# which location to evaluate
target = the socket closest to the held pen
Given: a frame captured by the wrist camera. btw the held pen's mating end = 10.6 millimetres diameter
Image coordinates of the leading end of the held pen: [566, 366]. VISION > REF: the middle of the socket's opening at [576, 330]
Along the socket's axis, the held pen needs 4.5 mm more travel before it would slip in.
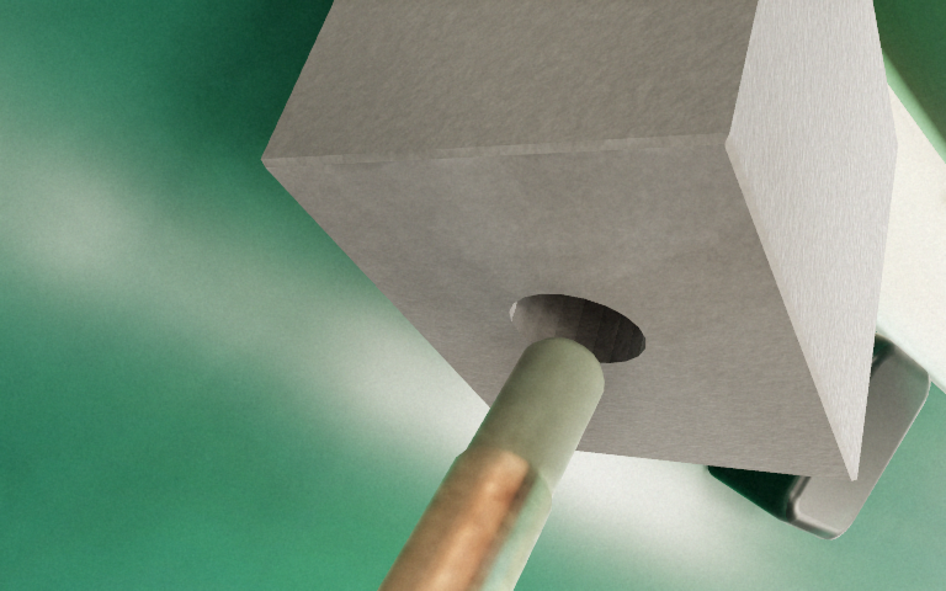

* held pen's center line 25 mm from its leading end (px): [472, 540]
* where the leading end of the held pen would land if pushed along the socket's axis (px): [575, 330]
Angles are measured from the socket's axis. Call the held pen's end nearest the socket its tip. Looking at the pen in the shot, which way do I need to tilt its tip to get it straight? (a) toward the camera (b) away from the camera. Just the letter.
a
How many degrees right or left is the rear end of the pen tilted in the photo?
10° left.
